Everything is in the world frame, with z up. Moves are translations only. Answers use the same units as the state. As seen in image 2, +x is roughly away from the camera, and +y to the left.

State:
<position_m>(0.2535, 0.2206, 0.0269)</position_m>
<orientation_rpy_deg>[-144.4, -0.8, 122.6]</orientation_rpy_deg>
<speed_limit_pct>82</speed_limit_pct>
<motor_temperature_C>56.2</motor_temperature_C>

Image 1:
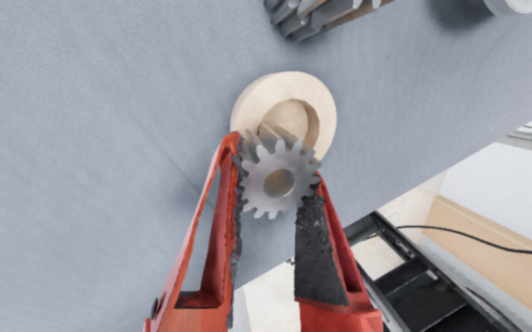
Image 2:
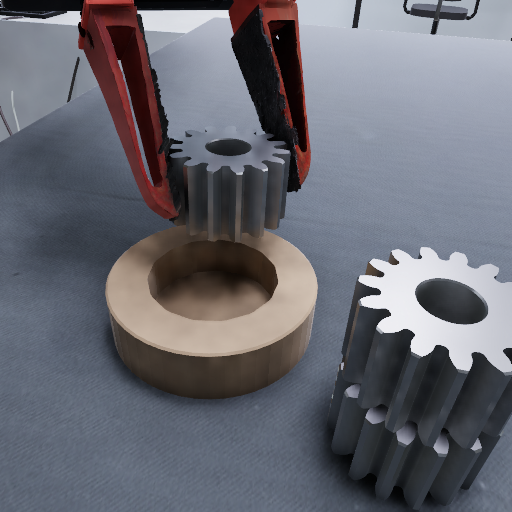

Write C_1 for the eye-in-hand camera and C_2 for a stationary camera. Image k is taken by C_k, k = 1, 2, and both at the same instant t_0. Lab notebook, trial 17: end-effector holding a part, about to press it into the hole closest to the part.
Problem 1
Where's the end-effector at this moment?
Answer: (0.2535, 0.2206, 0.0269)
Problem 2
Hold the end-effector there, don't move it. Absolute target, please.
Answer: (0.2535, 0.2206, 0.0269)
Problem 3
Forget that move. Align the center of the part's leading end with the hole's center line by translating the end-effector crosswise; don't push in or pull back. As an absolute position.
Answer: (0.2305, 0.2226, 0.0269)
